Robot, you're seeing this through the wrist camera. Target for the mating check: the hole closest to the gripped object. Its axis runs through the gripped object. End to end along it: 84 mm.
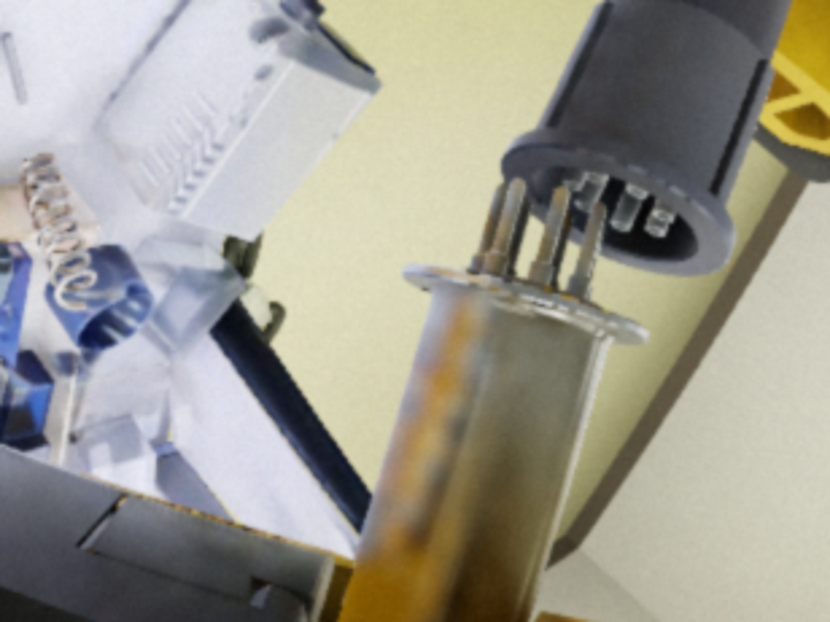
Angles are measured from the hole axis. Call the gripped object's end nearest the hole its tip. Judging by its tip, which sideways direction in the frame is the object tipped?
Left
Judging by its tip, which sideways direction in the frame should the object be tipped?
Right
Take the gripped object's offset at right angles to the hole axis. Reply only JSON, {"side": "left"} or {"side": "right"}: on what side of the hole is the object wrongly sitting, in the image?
{"side": "left"}
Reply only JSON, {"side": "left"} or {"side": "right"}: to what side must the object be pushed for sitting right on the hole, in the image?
{"side": "right"}
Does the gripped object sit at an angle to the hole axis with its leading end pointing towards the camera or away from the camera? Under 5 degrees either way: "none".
towards
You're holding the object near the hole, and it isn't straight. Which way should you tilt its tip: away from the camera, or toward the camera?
away
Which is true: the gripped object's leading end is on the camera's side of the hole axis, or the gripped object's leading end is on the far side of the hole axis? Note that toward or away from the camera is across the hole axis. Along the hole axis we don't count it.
camera's side
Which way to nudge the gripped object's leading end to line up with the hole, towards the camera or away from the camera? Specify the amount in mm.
4.0 mm away
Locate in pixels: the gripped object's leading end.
(555, 196)
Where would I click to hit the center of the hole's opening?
(612, 216)
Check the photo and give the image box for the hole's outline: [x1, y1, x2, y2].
[532, 166, 695, 260]
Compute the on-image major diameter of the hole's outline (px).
176
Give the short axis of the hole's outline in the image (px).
66
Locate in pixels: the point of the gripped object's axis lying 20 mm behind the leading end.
(508, 363)
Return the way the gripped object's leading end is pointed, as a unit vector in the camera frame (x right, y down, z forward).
[0.28, -0.93, 0.25]
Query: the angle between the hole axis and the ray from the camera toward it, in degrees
68.3
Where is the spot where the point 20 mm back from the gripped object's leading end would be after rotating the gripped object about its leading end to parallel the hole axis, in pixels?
(481, 349)
